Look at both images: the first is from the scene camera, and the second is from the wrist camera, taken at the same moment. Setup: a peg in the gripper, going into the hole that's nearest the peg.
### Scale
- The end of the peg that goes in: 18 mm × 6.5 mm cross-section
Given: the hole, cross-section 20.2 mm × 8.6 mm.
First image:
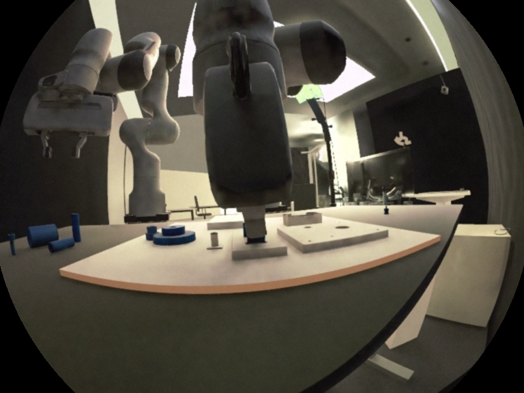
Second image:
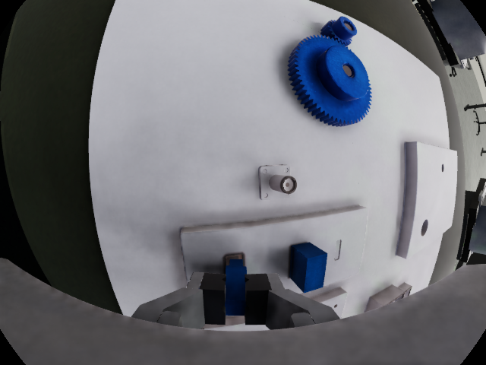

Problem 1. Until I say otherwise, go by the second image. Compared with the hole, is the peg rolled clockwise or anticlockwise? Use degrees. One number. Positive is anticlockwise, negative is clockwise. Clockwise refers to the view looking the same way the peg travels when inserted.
-3
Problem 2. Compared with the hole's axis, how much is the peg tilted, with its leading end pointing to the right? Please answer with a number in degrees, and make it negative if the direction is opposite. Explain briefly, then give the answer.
Leading end at (236, 273)
20 mm back along its center line: (236, 298)
If it were straight, that would be at (245, 296)
The difference has a component of 9.3 px to the left
At about 2.34 px/mm, that's 9.3 / 2.34 = 4.0 mm
Its back end leans asin(4.0 / 20) = 12° that way, so its leading end points to the right
So: +12
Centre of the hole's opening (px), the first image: (256, 242)
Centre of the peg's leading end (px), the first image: (256, 241)
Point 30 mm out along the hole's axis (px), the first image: (254, 213)
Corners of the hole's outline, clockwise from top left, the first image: (245, 242), (265, 240), (266, 242), (246, 244)
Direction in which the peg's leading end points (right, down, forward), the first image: [-0.03, 0.98, 0.17]
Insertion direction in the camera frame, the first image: [0.05, 1.00, -0.01]
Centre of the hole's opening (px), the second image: (235, 272)
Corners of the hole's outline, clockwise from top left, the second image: (225, 256), (242, 254), (244, 286), (228, 288)
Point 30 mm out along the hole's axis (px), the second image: (249, 309)
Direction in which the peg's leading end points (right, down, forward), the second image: [-0.03, -0.14, 0.99]
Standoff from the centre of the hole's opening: 1.2 mm
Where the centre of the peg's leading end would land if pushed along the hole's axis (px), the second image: (235, 272)
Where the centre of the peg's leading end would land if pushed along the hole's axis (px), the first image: (256, 242)
